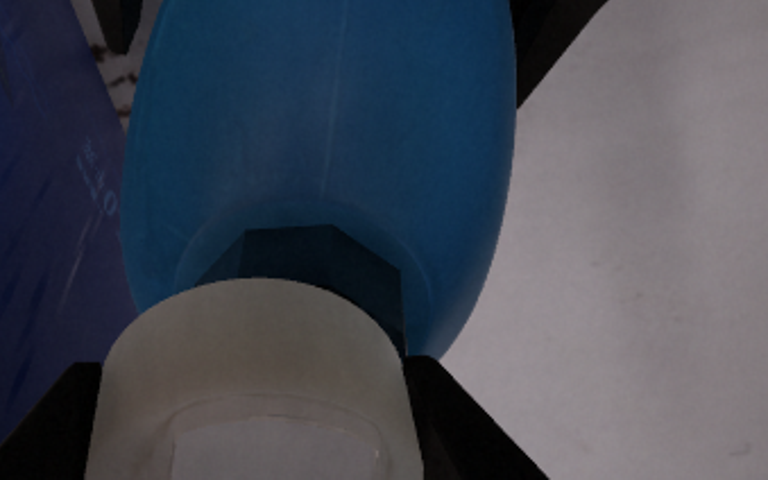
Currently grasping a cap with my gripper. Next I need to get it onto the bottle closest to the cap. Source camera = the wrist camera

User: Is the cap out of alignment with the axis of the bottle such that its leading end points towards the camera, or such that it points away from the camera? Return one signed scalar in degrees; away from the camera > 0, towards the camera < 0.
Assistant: -1
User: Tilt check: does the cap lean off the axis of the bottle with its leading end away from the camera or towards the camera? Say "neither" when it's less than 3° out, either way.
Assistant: neither
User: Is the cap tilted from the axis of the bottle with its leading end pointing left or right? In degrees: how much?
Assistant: left, 6°
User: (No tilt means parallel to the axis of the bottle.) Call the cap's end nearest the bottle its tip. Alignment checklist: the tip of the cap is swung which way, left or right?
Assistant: left
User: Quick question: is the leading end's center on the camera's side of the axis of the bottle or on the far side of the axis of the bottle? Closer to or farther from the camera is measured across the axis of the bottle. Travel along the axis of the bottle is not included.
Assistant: camera's side
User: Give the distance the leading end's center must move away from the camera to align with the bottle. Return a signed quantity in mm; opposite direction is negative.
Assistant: +4.6
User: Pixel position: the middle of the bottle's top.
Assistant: (297, 374)
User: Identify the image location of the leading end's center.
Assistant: (252, 396)
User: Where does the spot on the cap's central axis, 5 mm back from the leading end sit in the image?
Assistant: (253, 435)
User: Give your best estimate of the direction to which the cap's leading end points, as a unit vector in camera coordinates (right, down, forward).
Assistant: [-0.04, -0.45, 0.89]
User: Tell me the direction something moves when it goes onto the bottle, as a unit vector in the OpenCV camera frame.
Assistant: [0.07, -0.42, 0.90]
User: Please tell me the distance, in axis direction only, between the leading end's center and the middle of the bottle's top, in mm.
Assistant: 8.4 mm
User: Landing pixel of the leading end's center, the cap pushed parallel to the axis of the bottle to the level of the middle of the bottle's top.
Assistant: (259, 339)
